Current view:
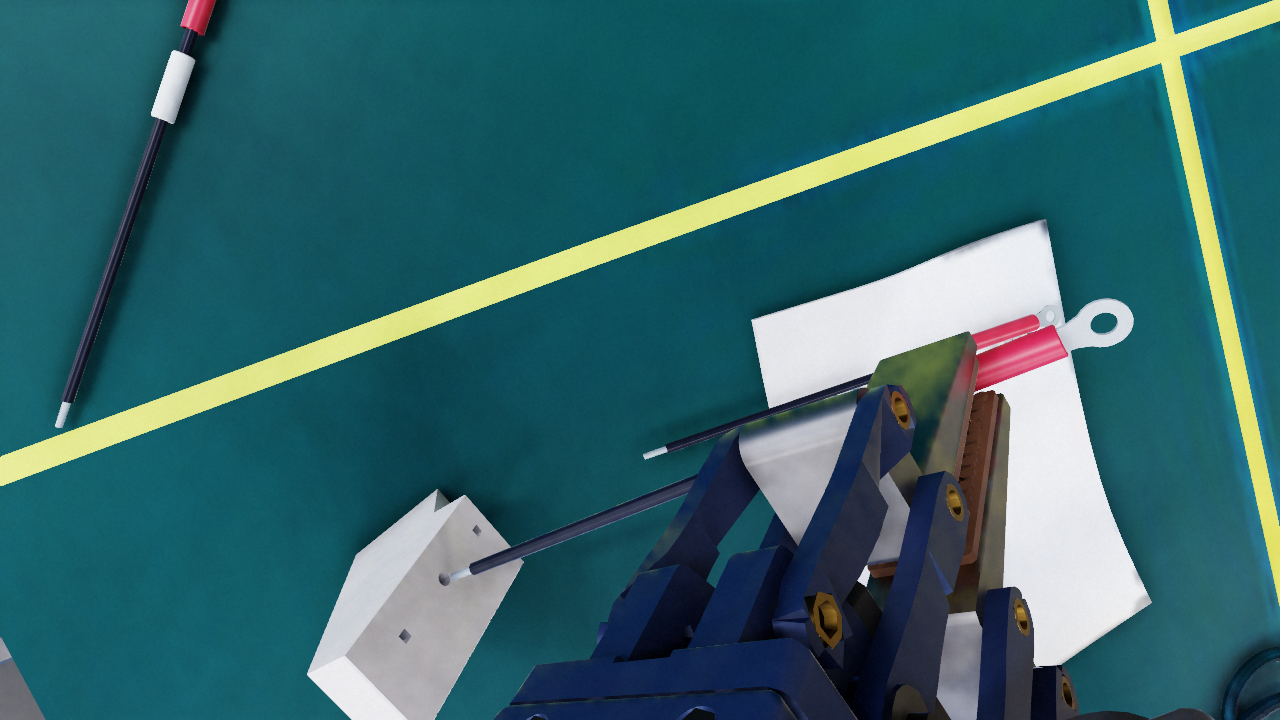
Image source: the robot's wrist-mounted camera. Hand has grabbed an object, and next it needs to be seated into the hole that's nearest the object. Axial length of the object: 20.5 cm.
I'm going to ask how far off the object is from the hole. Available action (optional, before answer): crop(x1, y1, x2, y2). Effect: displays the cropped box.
crop(430, 510, 530, 610)
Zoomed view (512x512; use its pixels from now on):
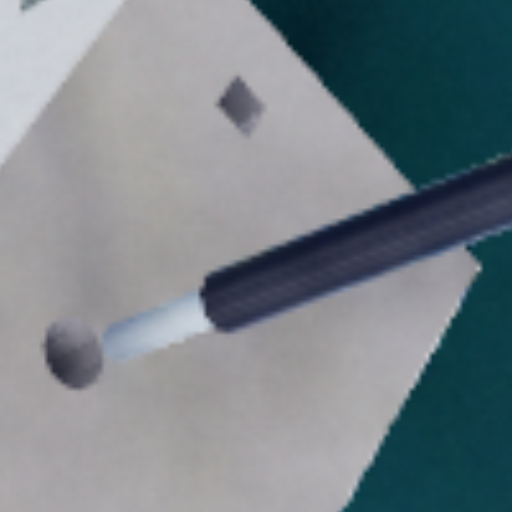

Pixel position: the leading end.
x=115, y=343

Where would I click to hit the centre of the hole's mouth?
x=73, y=353

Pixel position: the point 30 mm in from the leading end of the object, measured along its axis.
x=455, y=211

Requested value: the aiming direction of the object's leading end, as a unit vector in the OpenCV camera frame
[-0.80, 0.39, 0.46]

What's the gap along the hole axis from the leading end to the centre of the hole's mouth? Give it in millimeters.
2.1 mm

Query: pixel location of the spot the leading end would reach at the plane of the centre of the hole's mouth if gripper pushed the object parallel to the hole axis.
x=94, y=354

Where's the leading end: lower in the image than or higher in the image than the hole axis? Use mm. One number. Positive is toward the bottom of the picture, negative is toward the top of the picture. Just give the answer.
0.7

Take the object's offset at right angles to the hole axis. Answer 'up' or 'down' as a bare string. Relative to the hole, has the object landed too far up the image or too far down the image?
down

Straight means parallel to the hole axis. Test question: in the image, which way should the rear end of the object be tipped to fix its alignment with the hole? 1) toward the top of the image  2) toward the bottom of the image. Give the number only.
1

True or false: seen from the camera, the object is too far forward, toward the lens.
False

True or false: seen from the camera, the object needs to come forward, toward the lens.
True
